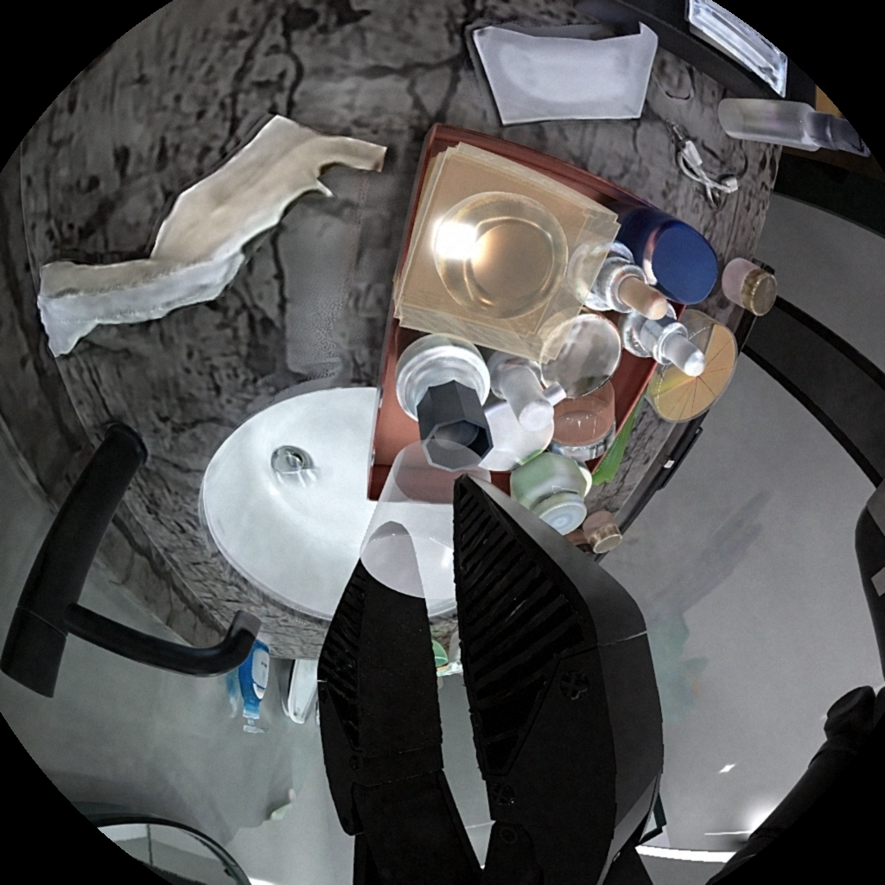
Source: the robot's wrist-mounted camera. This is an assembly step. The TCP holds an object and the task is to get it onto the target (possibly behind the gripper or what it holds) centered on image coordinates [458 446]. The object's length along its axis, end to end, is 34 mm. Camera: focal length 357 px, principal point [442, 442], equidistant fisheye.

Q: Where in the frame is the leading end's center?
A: [441, 478]
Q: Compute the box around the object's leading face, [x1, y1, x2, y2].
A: [392, 439, 490, 511]
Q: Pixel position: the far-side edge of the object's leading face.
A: [447, 511]
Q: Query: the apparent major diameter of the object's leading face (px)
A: 100 px
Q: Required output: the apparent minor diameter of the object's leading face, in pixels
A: 71 px
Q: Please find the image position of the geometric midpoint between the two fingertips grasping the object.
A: [429, 502]
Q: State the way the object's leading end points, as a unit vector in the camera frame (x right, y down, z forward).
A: [0.16, -0.61, 0.78]
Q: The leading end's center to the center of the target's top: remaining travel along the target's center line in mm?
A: 15.9 mm
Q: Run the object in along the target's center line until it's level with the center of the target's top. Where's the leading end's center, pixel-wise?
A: [435, 445]
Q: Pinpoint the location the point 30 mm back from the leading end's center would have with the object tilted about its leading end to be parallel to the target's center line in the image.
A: [455, 561]
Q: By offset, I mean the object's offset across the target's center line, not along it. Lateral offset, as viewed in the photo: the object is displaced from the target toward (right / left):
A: Left
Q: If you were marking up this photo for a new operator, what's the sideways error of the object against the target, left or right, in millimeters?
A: Left, 7.9 mm
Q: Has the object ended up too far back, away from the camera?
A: No
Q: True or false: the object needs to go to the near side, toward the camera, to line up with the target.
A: False
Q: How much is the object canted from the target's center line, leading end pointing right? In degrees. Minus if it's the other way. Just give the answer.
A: 16.1
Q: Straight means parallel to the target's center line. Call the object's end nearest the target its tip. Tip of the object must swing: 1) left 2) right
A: 1
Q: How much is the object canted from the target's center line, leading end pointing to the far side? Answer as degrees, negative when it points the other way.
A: 6.1
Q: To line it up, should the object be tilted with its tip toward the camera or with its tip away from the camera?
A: Tilt it 6.1° with its tip toward the camera.
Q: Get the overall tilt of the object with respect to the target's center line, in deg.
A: 17.2 deg
